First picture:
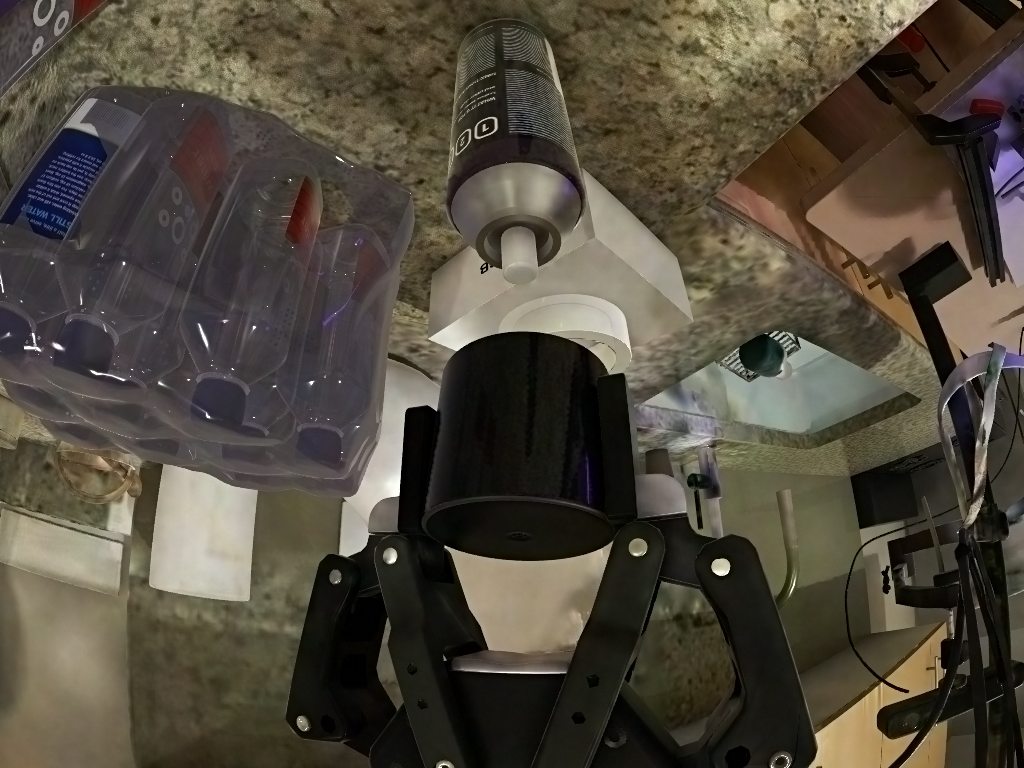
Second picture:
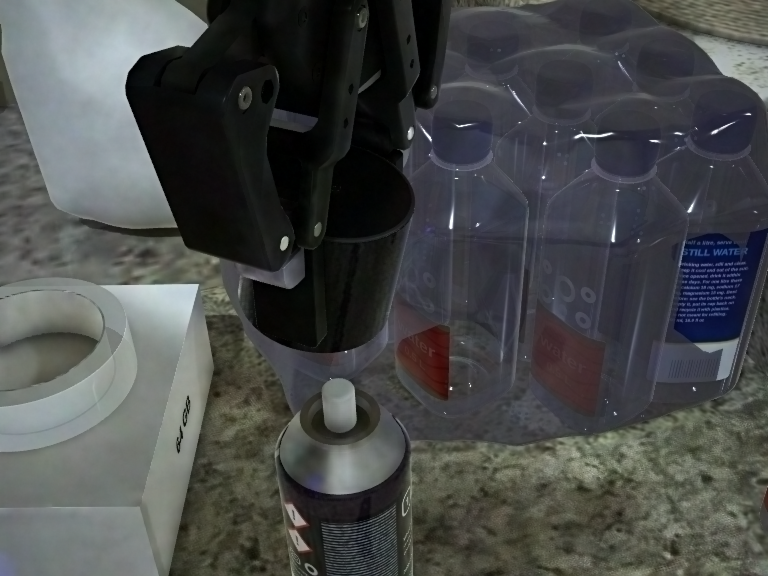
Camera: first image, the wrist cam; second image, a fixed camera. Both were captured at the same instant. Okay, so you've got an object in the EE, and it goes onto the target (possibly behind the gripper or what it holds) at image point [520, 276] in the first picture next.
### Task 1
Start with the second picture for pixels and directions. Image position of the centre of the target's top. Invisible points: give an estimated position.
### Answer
[337, 387]
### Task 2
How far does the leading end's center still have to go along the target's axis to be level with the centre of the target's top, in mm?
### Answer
37 mm
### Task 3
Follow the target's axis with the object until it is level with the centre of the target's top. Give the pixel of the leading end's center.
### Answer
[321, 377]
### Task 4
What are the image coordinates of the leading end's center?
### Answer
[314, 297]
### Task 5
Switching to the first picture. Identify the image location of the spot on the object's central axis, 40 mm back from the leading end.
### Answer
[520, 509]
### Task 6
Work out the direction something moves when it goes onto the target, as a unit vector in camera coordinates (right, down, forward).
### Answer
[-0.03, -0.91, 0.42]
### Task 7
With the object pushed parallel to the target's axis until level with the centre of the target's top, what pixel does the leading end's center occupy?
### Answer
[521, 290]
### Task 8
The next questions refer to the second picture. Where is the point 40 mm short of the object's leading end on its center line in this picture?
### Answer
[331, 205]
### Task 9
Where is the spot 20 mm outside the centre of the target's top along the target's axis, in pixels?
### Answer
[334, 345]
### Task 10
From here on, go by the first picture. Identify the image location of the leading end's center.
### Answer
[526, 388]
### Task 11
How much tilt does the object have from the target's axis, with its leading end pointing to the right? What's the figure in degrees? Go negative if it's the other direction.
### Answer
4
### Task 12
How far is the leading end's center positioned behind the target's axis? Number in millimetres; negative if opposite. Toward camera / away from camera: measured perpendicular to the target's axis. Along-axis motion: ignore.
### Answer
8
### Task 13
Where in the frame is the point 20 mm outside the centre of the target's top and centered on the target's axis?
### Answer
[522, 327]
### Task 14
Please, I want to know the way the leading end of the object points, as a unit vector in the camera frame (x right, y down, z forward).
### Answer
[0.05, -0.80, 0.59]
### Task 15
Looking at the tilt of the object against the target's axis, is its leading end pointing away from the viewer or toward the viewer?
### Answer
away
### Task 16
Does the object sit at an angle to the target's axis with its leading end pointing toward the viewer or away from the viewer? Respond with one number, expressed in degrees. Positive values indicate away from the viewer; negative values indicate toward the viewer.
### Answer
12
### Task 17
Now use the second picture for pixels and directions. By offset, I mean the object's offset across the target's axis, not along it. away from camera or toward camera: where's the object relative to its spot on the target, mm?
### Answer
away from camera, 6 mm
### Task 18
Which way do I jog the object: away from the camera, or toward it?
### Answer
toward
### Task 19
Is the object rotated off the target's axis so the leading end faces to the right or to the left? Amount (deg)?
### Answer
left, 11°
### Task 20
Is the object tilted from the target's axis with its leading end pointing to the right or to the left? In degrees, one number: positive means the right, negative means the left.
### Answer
-11
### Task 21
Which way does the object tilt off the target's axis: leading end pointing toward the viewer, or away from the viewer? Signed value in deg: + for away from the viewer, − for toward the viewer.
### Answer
6
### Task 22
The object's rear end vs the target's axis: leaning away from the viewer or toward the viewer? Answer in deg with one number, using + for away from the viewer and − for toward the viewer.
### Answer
-6
